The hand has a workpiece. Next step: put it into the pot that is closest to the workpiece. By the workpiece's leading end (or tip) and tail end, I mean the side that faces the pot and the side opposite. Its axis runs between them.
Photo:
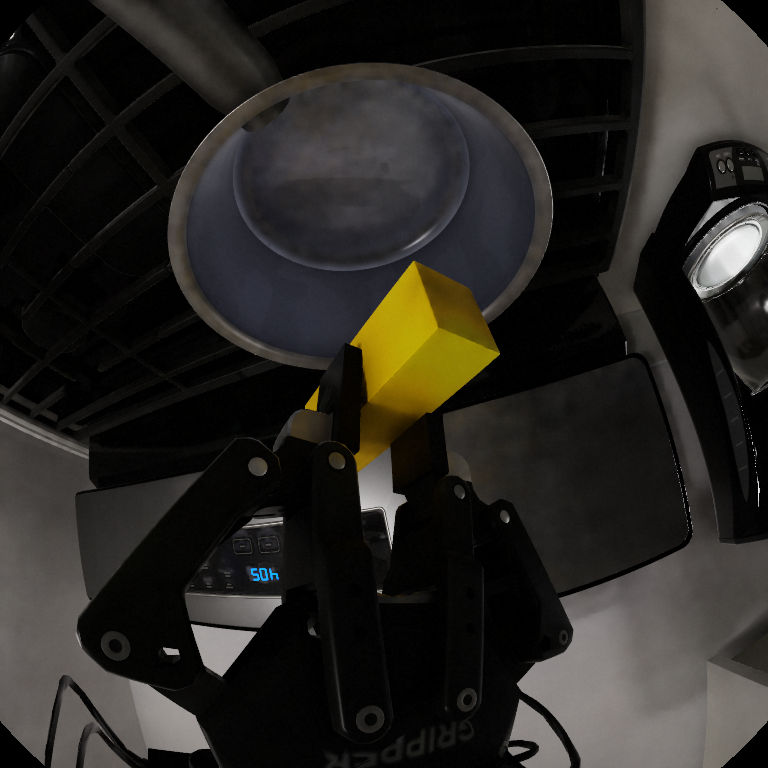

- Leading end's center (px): [375, 354]
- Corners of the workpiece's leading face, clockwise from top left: [413, 259], [470, 288], [351, 415], [304, 405]
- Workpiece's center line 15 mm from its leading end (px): [380, 387]
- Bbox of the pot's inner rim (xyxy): [175, 75, 544, 366]
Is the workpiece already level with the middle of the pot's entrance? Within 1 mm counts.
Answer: No
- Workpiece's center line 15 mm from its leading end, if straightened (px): [381, 390]
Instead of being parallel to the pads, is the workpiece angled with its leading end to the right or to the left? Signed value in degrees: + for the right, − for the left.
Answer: -9
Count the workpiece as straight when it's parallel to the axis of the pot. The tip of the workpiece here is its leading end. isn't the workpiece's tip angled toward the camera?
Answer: no
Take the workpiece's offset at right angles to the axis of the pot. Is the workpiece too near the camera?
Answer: No
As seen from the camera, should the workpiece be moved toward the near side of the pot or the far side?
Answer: near
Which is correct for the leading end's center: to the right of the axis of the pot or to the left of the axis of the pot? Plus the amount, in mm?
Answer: Left, 2.9 mm
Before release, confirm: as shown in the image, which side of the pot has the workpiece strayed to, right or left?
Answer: Left
